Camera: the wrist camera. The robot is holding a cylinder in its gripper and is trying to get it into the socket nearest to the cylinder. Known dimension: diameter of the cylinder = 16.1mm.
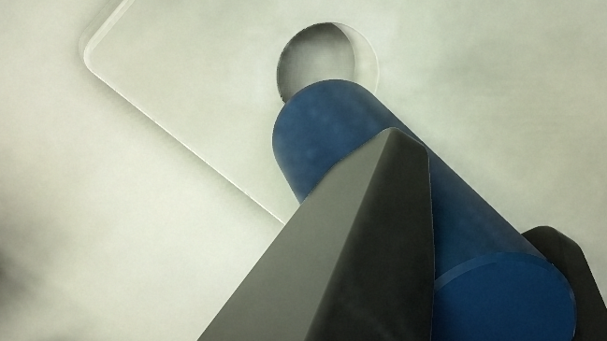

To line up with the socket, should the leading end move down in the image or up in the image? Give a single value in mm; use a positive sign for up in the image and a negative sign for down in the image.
+5.2
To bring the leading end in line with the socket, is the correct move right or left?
Right
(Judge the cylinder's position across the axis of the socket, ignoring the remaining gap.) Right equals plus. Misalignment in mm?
-5.3 mm
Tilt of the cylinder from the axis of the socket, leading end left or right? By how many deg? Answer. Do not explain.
Left, 1°
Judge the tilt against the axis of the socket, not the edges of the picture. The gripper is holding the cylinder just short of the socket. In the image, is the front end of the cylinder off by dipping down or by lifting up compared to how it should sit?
up
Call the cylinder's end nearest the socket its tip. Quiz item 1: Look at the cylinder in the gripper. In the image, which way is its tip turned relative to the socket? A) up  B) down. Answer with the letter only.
A
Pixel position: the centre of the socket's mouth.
(328, 75)
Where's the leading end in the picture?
(329, 135)
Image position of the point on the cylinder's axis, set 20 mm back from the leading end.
(375, 195)
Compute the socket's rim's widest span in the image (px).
104 px
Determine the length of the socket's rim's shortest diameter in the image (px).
99 px
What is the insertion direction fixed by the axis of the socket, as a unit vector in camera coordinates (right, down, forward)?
[-0.24, -0.23, 0.94]
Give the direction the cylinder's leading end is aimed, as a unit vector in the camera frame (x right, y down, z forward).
[-0.26, -0.37, 0.89]
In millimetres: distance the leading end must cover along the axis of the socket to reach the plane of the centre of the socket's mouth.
21.7 mm
